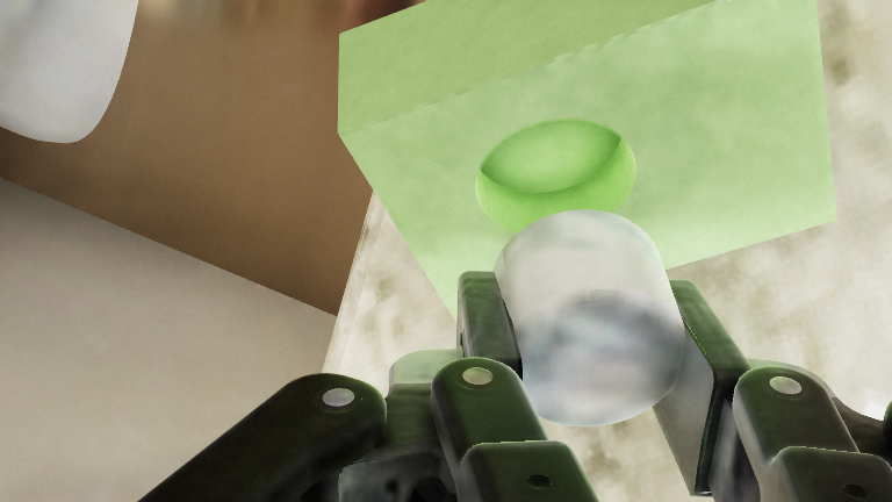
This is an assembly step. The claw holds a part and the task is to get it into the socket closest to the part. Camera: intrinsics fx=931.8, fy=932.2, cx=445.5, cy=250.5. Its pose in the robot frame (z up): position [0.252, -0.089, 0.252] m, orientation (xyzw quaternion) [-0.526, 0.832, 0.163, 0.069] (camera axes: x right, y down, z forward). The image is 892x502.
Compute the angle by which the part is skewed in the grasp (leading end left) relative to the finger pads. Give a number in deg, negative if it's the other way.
1
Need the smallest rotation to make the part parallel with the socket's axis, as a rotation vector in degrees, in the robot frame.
[-3, -11, -2]
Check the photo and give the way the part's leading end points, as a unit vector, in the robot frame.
[0.49, 0.06, -0.87]
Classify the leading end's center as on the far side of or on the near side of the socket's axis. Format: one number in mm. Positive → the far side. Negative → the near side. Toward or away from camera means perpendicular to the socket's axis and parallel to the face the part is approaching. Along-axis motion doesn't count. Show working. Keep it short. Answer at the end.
Leading end at (576, 280), socket at (555, 181)
Gap along the axis ≈ 28.1 mm
Pushed straight in, it lands at (553, 174)
Its miss has a component of 7.5 px to the near side
Scale that way ≈ 3.57 px/mm
Offset = 7.5 / 3.57 = 2.1 mm
Final answer: -2.1
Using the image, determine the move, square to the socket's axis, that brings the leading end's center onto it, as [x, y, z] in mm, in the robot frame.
[-1.5, 0.6, -1.3]
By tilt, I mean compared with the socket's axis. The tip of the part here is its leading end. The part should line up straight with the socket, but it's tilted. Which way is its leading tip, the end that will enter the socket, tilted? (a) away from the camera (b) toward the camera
a
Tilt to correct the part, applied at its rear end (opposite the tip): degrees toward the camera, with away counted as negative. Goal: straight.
-12°
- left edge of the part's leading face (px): (492, 297)
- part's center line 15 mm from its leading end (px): (588, 336)
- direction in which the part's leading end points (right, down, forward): [-0.02, -0.59, 0.81]
